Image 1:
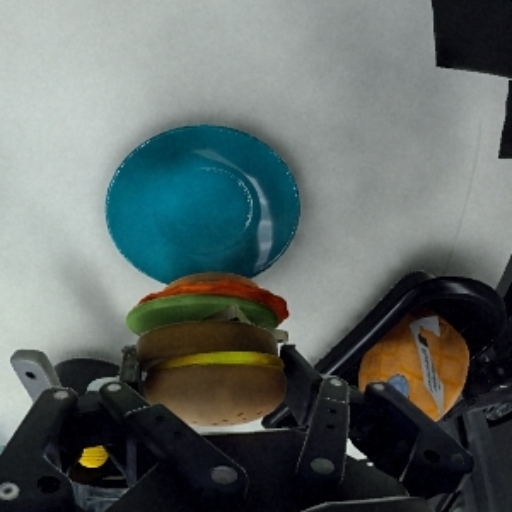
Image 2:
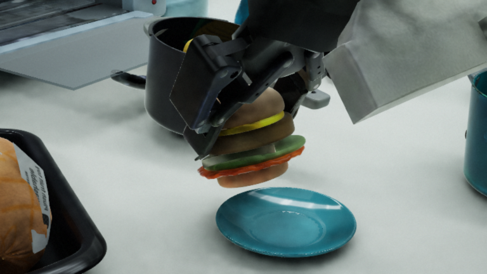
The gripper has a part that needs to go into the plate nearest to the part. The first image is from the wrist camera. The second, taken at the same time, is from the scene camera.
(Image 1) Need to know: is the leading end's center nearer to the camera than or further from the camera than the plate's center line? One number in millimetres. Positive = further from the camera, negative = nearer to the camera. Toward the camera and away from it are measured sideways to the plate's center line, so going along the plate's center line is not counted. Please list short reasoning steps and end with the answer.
Image 1: leading end at (210, 292), plate at (203, 220)
Image 2: leading end at (254, 178), plate at (286, 218)
Let g be the gap along the axis, d the offset away from image 1's camera, and s the offset to the right in image 1
s ≈ 0.6 mm
In image 1 it looks 36.6 mm out along the axis: 0.56 g + 0.83 d = 36.6
In image 2 it looks 27.0 mm out along the axis: 0.88 g + 0.28 d - 0.39 s = 27.0
Solving: g = 21.5 mm, d = 29.6 mm
=> +29.6
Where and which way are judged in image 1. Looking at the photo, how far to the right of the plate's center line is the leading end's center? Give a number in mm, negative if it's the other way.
+0.6
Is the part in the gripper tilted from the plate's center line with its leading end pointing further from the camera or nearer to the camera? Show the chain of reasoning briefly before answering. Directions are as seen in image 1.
If it were straight, the part would be seen about 46° from end-on
It's seen about 66° from end-on
Its back end leans 66 - 46 = 20° further from the camera, so its leading end points nearer to the camera
=> nearer
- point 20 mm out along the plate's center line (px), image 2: (287, 192)
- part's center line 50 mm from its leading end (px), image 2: (237, 111)
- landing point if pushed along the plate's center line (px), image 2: (253, 205)
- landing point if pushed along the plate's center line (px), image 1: (208, 264)
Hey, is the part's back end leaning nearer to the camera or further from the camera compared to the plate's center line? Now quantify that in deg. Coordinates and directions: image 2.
further, 13°
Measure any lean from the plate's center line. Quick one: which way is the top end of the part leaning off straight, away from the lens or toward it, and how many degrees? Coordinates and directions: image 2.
Away from the lens, 13°
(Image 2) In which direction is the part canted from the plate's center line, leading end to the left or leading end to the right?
right
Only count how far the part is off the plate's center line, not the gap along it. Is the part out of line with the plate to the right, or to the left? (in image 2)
left
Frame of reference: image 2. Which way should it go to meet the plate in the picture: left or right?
Right
